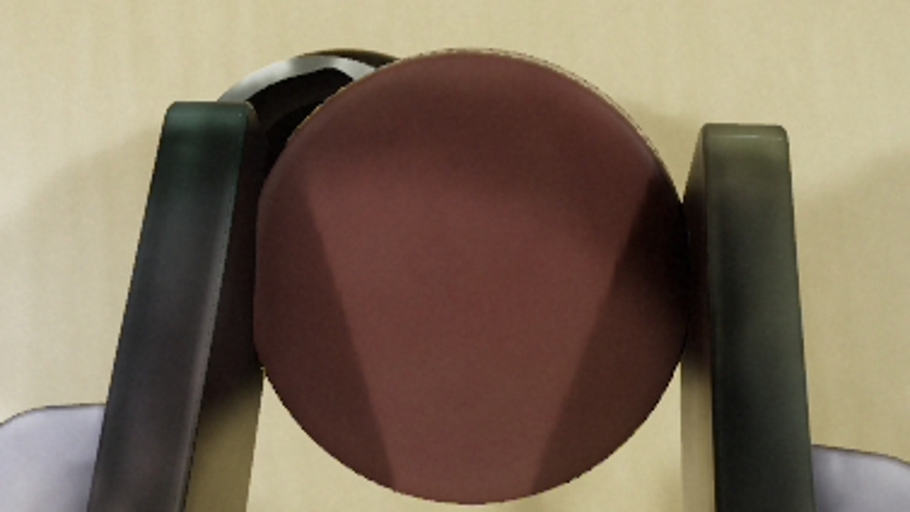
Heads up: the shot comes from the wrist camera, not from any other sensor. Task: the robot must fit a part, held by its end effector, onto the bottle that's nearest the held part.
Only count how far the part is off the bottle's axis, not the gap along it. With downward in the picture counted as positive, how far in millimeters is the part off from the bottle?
+11 mm
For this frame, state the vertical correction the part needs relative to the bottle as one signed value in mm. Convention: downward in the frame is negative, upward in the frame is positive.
+11 mm
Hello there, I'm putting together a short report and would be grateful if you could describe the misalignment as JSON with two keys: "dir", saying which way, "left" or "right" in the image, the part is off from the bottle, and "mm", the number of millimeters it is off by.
{"dir": "right", "mm": 22}
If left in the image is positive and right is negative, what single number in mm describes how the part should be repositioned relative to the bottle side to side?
+22 mm
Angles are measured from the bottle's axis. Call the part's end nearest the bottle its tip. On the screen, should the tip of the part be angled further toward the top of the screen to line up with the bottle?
No
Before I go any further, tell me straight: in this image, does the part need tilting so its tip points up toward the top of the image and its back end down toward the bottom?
No
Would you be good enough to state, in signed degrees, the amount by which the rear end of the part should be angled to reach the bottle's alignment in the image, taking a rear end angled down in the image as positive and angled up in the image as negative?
-11°
